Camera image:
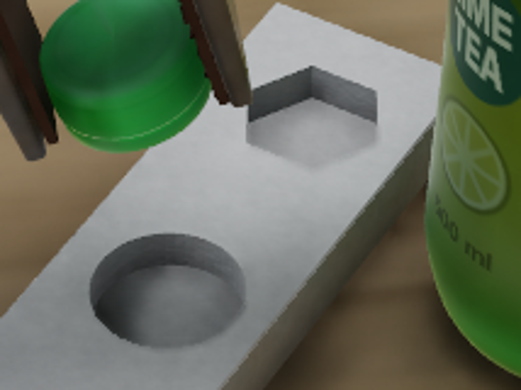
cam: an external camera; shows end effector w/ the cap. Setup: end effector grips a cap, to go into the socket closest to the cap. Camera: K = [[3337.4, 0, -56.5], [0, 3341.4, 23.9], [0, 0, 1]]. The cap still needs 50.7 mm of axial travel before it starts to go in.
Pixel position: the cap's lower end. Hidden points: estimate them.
(136, 94)
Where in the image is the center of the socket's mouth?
(167, 289)
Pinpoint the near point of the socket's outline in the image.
(170, 348)
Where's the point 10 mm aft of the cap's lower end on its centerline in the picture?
(121, 57)
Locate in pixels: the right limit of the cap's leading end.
(212, 77)
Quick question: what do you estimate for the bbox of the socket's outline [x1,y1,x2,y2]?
[89, 233, 246, 348]
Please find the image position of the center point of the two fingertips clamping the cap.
(130, 77)
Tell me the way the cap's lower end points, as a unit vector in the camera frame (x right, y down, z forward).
[0.31, 0.69, 0.66]
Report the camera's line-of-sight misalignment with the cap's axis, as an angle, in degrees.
46°
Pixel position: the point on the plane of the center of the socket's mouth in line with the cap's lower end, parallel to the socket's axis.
(145, 282)
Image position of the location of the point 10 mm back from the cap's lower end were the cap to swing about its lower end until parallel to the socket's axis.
(134, 54)
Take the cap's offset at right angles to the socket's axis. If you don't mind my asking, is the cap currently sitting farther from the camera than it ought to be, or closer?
farther
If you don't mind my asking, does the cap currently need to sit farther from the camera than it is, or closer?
closer
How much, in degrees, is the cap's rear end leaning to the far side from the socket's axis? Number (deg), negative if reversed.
-2
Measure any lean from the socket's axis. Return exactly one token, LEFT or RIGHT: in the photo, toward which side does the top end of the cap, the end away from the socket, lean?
LEFT
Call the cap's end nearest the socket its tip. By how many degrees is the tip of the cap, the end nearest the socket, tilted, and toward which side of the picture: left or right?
14° to the right
